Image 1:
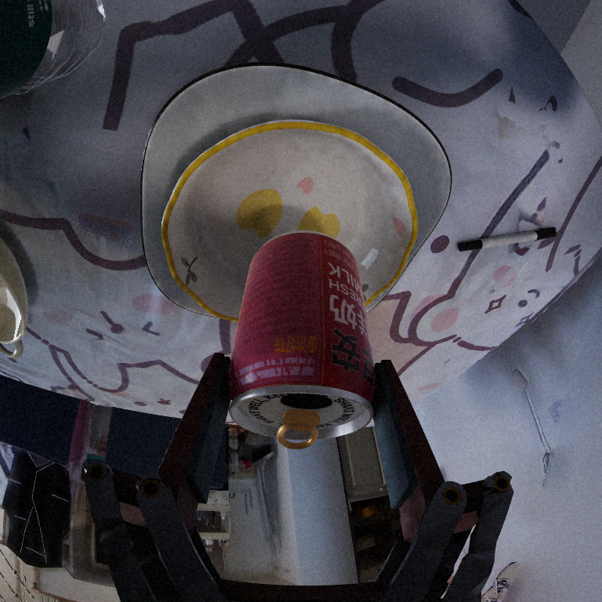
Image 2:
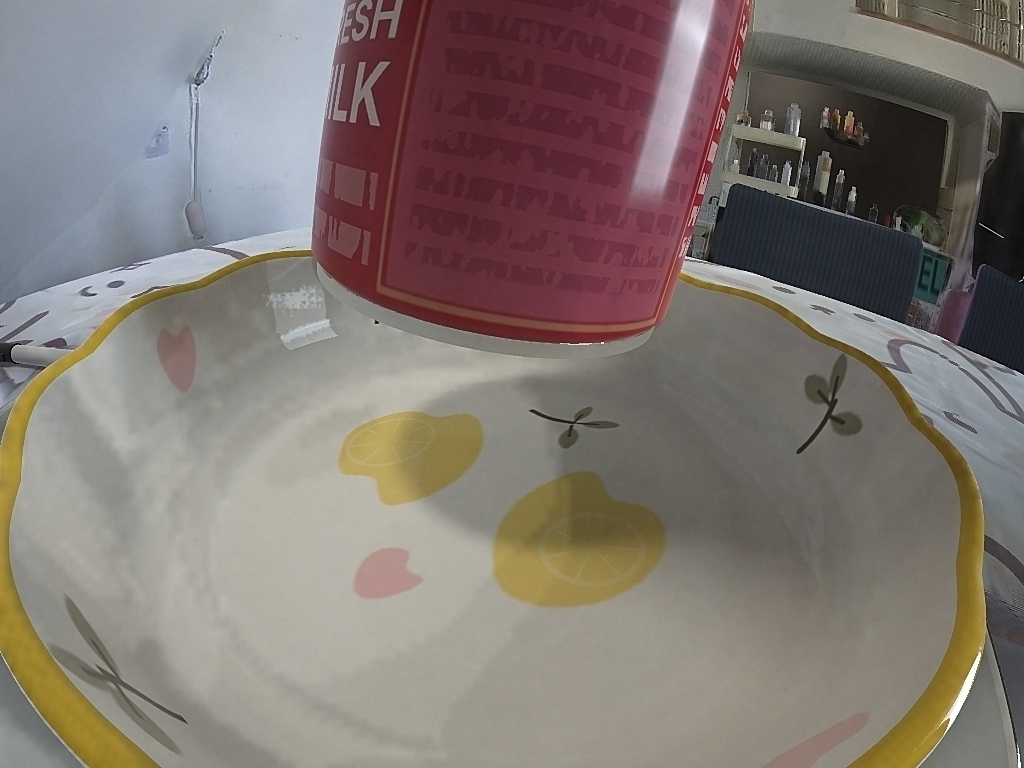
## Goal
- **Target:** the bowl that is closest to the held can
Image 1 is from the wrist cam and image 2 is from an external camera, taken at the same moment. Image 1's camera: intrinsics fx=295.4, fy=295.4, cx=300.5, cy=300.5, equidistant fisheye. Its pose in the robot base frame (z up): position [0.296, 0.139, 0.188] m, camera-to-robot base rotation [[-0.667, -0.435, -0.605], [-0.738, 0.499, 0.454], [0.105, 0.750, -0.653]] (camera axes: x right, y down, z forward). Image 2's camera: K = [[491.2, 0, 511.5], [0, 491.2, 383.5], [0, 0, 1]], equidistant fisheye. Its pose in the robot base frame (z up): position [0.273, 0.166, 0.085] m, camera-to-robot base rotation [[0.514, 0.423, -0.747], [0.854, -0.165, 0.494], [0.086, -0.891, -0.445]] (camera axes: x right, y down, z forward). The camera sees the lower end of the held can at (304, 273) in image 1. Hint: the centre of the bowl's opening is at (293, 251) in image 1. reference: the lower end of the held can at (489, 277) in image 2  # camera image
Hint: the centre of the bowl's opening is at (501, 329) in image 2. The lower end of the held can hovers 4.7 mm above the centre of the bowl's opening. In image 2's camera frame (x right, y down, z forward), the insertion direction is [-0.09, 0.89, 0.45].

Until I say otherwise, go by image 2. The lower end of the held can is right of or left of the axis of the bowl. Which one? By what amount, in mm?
2.8 mm left
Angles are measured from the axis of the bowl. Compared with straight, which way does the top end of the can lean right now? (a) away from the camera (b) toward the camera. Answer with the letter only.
b
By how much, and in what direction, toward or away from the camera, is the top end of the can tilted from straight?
3° toward the camera
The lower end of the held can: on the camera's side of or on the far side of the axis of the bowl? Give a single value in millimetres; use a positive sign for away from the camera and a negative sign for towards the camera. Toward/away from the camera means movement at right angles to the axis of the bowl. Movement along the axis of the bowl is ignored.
14.6
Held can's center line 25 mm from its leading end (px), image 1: (303, 305)
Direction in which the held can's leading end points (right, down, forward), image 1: [0.02, -0.73, 0.68]
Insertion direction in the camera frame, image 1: [-0.10, -0.75, 0.65]
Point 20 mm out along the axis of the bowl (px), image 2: (512, 203)
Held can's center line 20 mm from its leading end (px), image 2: (511, 170)
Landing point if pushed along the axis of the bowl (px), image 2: (487, 301)
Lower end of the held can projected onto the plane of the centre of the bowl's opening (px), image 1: (303, 268)
